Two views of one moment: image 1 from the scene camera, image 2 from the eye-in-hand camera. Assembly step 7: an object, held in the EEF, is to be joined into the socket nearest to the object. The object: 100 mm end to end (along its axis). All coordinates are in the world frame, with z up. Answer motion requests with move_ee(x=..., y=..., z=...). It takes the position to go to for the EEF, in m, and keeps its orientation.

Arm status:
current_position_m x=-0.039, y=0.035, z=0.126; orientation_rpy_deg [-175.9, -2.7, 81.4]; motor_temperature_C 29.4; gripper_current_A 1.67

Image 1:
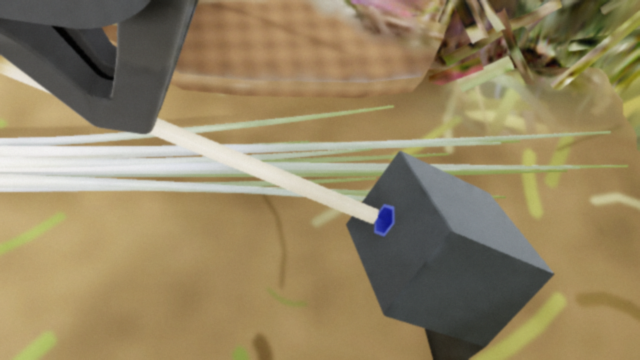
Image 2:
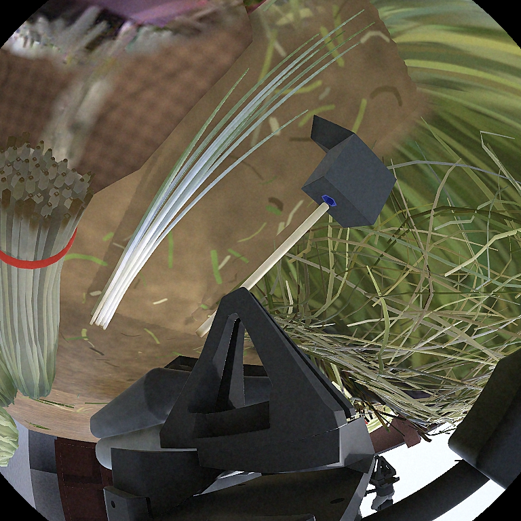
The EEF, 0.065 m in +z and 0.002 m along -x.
move_ee(x=-0.041, y=0.035, z=0.191)
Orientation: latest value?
[-175.9, -2.7, 81.4]
